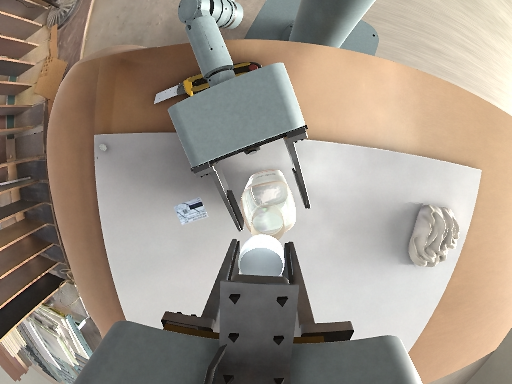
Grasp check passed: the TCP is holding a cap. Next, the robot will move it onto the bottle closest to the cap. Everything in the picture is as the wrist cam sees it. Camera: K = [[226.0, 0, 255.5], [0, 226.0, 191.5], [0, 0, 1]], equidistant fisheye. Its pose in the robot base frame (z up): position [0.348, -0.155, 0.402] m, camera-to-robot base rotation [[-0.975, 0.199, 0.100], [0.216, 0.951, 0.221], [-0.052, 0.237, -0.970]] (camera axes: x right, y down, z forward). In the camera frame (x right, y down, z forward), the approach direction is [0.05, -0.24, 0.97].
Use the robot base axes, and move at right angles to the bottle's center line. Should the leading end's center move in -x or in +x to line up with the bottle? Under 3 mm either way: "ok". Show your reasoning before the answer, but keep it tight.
Move right ≈ 4.4 mm, along [-0.97, 0.23, 0.00]
Move away from the camera ≈ -13.0 mm, along [0.23, 0.97, 0.00]
x: 4.4 × -0.97 + -13.0 × 0.23 = -7.3 mm
=> -x
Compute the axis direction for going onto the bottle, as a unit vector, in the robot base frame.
[0.00, 0.00, -1.00]
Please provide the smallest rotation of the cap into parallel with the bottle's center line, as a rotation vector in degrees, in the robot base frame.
[1, 0, 0]
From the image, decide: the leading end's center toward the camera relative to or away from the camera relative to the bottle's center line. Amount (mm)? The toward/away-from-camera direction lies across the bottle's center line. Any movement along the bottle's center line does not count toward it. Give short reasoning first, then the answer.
Leading end at (262, 253), bottle at (267, 228)
Gap along the axis ≈ 26.6 mm
Pushed straight on, it lands at (262, 240)
Its miss has a component of 12.2 px away from the camera
Scale that way ≈ 0.93 px/mm
Offset = 12.2 / 0.93 = 13.1 mm
=> away, 13.1 mm
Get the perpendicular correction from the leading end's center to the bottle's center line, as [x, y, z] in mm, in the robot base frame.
[-7.3, -11.7, 0.0]
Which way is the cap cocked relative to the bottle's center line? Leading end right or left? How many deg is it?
0°
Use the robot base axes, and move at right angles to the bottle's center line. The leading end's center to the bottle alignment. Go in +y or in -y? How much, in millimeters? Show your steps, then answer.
Move right ≈ 4.4 mm, along [-0.97, 0.23, 0.00]
Move away from the camera ≈ -13.0 mm, along [0.23, 0.97, 0.00]
y: 4.4 × 0.23 + -13.0 × 0.97 = -11.6 mm
=> -y, 11.6 mm
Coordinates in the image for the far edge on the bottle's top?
(267, 243)
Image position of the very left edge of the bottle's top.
(250, 227)
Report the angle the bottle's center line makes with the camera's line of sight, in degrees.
23°
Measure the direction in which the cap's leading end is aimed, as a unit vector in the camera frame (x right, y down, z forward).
[0.06, -0.25, 0.97]
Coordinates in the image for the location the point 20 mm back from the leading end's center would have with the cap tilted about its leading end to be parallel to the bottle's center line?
(261, 265)
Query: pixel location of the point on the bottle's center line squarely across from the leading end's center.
(267, 240)
